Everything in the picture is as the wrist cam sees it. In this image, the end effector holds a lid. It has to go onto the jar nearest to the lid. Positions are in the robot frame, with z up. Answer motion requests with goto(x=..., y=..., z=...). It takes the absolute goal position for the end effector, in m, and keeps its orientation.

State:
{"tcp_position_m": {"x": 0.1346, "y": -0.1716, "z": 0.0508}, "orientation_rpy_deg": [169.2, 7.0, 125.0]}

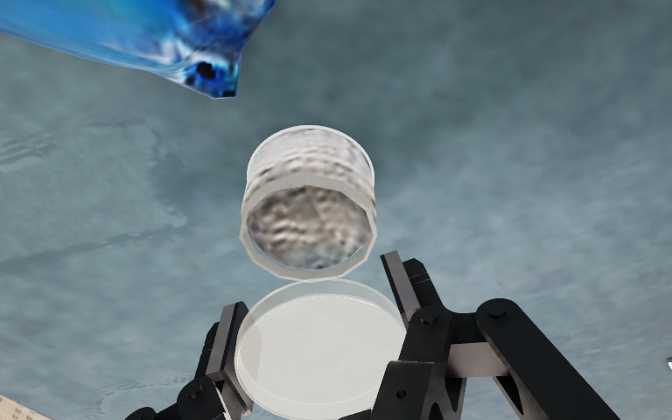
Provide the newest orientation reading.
[169.2, 7.0, 125.0]
